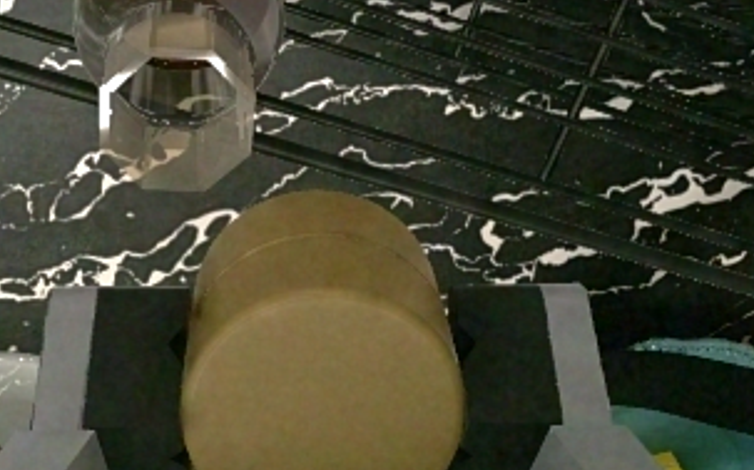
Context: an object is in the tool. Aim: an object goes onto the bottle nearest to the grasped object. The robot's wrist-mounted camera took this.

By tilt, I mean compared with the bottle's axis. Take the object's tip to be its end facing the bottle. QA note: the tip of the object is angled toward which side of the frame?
Right
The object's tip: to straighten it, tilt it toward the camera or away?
Toward, by 3.6°.
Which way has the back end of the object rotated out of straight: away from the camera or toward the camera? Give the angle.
Toward the camera, 3.6°
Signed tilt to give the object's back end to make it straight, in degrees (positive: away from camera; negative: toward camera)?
+3.6°
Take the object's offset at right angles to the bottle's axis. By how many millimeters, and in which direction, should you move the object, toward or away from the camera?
11.0 mm toward the camera
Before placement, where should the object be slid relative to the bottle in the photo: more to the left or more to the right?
It should be slid more to the left.
